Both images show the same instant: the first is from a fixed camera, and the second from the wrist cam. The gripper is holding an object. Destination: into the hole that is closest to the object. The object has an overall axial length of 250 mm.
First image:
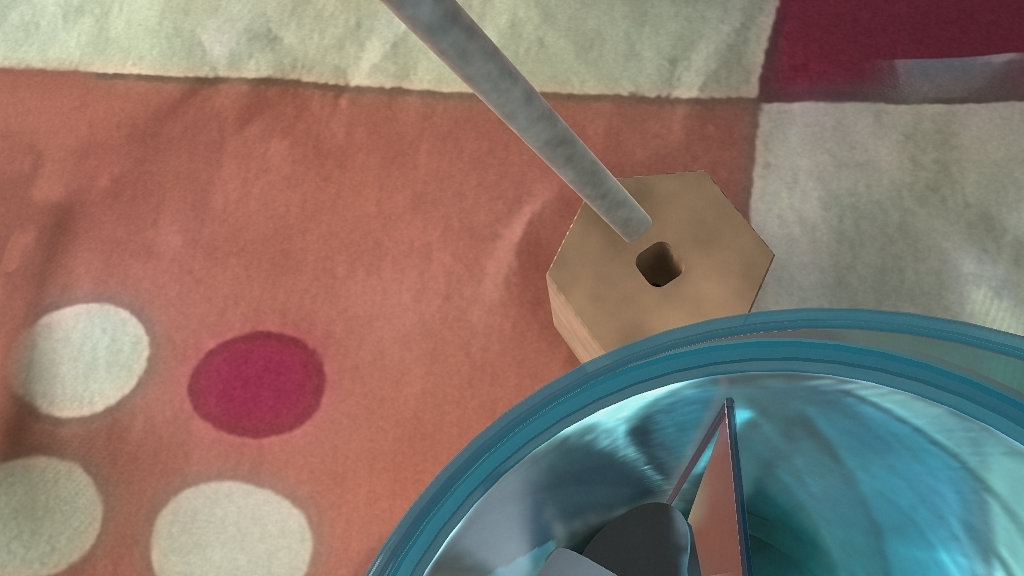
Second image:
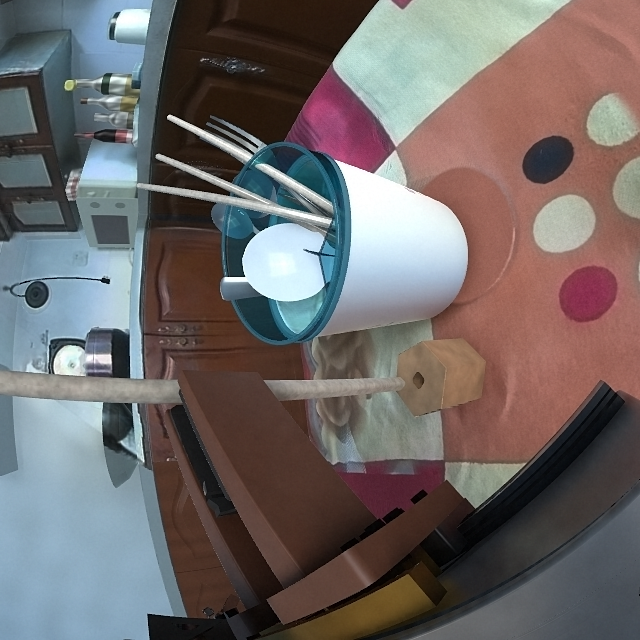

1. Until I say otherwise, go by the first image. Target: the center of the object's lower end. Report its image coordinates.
(634, 225)
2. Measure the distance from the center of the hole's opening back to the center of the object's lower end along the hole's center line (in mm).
21.4
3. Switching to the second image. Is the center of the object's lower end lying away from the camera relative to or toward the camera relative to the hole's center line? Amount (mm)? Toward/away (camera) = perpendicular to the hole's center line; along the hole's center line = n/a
6.4 mm toward
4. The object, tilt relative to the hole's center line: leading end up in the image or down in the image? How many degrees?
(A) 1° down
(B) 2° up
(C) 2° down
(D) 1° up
C
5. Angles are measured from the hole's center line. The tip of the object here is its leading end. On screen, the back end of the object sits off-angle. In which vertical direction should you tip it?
Down
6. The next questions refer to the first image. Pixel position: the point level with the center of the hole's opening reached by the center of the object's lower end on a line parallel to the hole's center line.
(631, 261)
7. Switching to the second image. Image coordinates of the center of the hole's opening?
(418, 380)
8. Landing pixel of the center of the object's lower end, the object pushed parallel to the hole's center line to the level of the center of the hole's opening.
(425, 379)
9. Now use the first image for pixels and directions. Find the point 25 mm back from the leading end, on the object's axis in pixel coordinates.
(589, 177)
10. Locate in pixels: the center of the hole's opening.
(659, 264)
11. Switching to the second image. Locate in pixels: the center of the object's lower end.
(400, 383)
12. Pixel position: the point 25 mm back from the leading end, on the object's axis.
(377, 385)
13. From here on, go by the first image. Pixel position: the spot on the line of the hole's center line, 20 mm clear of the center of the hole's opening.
(666, 231)
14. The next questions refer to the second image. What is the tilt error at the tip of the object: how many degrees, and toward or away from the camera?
21° away from the camera
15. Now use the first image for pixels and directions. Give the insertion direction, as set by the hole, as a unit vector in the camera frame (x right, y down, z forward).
[0.09, 0.31, 0.95]
